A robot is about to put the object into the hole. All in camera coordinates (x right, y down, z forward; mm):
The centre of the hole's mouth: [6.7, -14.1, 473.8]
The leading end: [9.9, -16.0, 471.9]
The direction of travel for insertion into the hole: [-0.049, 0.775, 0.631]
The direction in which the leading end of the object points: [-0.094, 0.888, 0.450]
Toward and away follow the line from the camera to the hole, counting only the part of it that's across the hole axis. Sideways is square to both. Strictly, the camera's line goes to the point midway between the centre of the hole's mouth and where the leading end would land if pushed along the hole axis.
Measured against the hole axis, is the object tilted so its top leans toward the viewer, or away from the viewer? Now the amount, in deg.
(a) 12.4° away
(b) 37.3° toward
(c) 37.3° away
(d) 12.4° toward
a
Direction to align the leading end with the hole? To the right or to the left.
left
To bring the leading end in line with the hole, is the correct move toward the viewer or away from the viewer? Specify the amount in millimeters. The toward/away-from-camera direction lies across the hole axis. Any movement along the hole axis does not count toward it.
0.1 mm away
